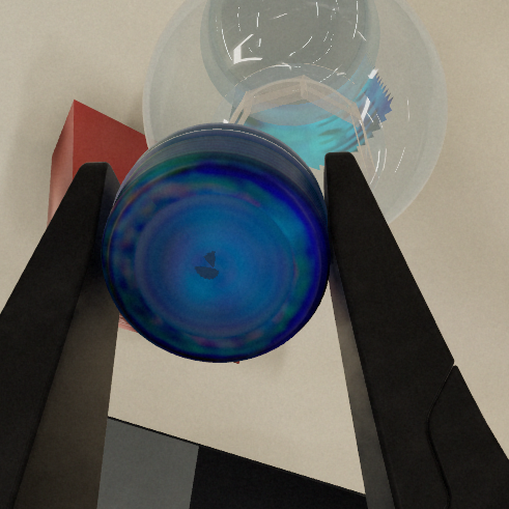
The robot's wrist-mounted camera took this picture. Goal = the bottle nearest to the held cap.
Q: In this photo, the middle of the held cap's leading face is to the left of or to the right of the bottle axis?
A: Left
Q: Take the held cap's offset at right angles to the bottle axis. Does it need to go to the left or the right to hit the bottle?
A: right
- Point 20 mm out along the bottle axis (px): (298, 216)
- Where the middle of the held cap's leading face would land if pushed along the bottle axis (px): (227, 193)
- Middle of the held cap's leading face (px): (221, 221)
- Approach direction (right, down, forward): [0.07, -0.32, 0.95]
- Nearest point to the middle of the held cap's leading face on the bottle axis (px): (297, 197)
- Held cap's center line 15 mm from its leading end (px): (214, 266)
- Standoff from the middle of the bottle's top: 12.3 mm
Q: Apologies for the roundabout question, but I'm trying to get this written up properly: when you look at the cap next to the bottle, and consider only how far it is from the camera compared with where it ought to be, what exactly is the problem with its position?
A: It's too far from the camera
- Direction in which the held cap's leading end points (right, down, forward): [0.06, -0.33, 0.94]
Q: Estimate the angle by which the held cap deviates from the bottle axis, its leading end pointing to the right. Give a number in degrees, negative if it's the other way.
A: 0
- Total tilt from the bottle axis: 1 deg
